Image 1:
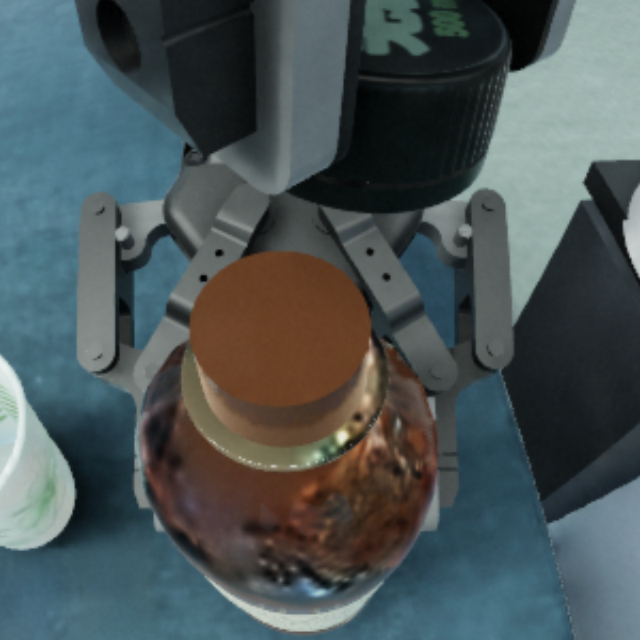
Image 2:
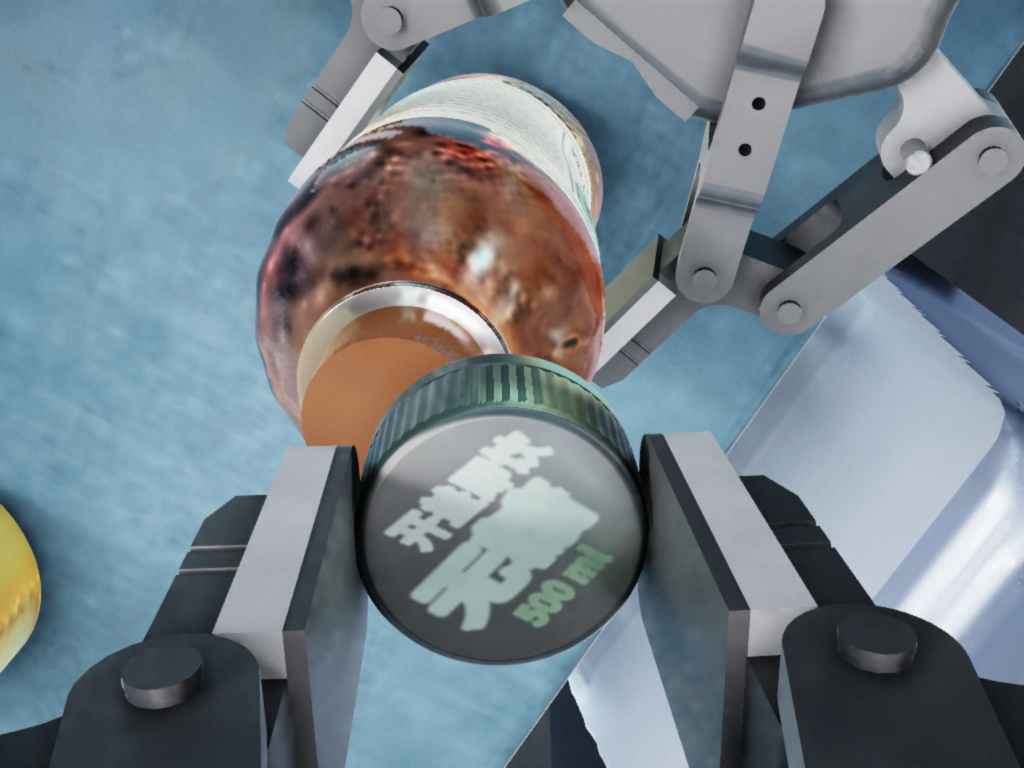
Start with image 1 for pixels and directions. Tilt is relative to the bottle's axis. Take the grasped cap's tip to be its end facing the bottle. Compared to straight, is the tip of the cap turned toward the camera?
Yes
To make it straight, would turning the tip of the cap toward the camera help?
No
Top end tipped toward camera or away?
away
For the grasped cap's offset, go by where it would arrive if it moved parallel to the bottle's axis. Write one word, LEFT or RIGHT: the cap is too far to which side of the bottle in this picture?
RIGHT
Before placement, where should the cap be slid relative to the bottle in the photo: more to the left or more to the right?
It should be slid more to the left.
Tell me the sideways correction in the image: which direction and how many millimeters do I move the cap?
Left, 9 mm
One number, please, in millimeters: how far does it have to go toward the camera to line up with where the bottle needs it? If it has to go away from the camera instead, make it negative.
+13 mm
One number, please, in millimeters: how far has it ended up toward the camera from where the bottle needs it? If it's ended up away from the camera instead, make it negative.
-13 mm
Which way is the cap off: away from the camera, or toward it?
away
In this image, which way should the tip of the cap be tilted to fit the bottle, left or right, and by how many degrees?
Right, 2 degrees
